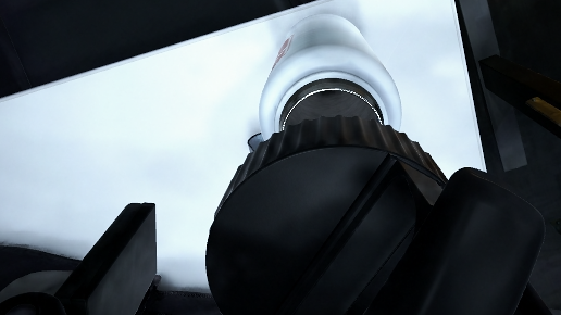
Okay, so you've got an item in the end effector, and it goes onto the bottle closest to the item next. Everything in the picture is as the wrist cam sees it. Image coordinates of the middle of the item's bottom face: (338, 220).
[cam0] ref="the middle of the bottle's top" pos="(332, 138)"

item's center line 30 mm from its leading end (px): (343, 290)
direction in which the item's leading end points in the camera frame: [-0.01, -0.33, 0.94]
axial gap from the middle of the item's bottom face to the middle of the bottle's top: 107 mm
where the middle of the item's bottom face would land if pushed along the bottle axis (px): (328, 110)
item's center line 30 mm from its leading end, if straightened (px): (344, 290)
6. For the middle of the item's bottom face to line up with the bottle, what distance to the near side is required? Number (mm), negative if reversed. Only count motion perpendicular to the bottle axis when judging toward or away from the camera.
-16
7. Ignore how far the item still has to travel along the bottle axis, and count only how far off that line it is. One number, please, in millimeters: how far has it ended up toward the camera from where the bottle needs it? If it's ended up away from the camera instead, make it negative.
+16 mm
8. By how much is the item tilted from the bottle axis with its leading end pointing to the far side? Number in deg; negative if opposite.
0
